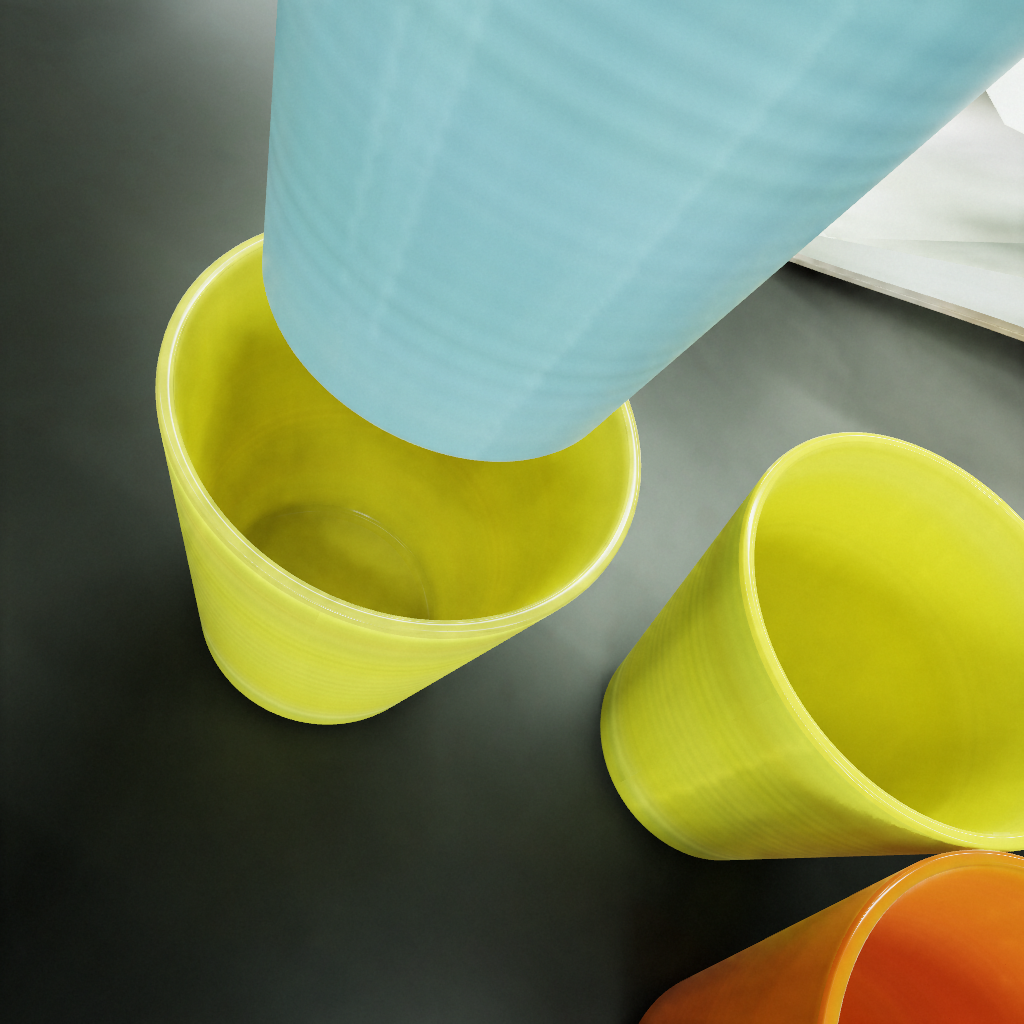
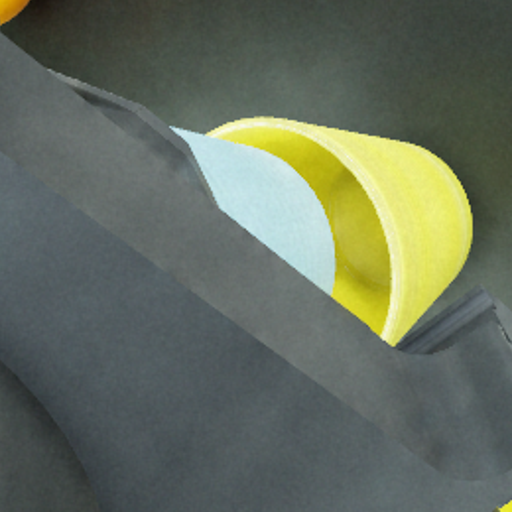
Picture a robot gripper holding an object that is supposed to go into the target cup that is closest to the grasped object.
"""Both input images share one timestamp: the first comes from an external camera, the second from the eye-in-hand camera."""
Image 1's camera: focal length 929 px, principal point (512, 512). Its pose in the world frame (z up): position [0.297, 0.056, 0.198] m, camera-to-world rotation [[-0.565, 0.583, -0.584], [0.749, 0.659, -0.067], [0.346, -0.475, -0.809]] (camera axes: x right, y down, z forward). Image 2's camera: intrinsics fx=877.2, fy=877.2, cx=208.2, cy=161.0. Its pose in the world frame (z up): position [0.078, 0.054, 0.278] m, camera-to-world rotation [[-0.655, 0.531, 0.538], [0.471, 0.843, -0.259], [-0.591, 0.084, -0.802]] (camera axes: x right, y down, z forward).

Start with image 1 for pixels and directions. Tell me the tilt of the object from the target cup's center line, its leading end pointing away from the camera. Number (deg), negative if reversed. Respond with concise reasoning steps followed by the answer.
Leading end at (449, 311)
30 mm back along its center line: (534, 145)
If it were straight, that would be at (521, 151)
The difference has a component of 11.2 px away from the camera
At about 5.0 px/mm, that's 11.2 / 5.0 = 2.2 mm
Its back end leans asin(2.2 / 30) = 4° that way, so its leading end points toward the camera
=> -4

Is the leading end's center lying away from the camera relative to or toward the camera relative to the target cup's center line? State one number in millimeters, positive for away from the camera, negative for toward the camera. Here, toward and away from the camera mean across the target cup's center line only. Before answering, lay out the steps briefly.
Image 1: leading end at (449, 311), target cup at (420, 402)
Image 2: leading end at (237, 254), target cup at (264, 264)
Let g be the gap along the axis, d the offset away from image 1's camera, and s the offset to the right in image 1
s ≈ -1.7 mm
In image 1 it looks 13.8 mm out along the axis: 0.63 g + 0.78 d + 0.01 s = 13.8
In image 2 it looks 5.6 mm out along the axis: 0.57 g - 0.68 d - 0.46 s = 5.6
Solving: g = 15.1 mm, d = 5.5 mm
=> 5.5

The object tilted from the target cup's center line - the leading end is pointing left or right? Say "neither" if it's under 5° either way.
neither
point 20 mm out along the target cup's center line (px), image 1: (458, 320)
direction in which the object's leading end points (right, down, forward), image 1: [-0.40, 0.52, 0.76]
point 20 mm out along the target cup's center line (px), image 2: (220, 278)
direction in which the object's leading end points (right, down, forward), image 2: [0.53, -0.05, 0.85]
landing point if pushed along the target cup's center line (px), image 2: (269, 244)
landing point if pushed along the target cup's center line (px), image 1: (421, 373)

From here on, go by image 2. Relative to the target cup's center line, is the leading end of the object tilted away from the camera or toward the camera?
away
